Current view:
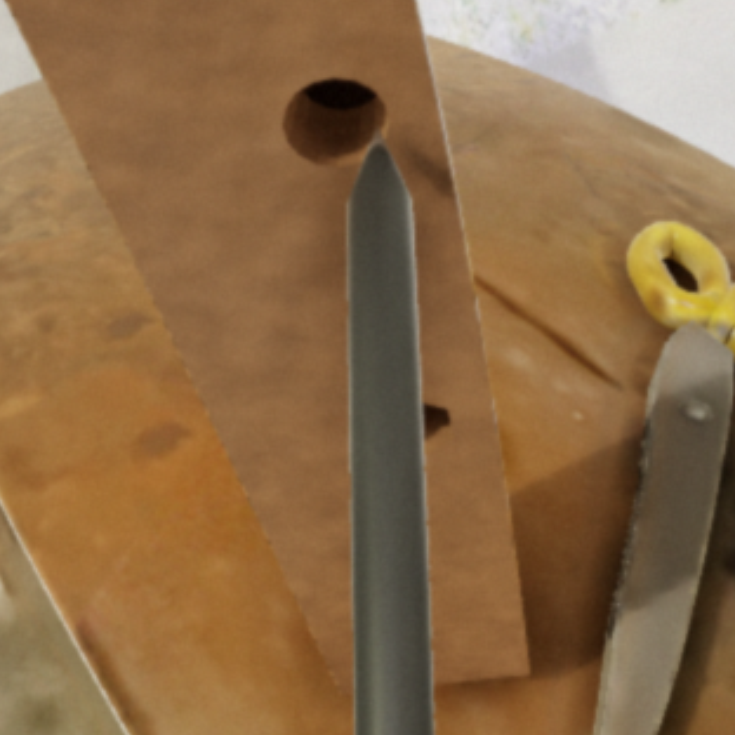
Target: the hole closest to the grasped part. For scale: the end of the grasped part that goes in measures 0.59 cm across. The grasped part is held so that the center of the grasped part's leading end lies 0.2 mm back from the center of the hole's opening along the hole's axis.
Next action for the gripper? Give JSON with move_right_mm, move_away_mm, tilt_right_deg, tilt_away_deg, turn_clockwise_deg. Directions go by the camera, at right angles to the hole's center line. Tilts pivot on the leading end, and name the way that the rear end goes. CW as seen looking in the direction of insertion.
{"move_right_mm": -4.1, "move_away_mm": 0.0, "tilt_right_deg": -3, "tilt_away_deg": -21, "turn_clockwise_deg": 0}

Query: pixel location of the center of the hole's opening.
(335,123)

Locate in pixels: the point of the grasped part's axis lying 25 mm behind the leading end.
(383,304)

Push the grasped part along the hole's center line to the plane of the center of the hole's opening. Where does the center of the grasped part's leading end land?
(377,124)

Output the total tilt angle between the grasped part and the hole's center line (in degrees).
21
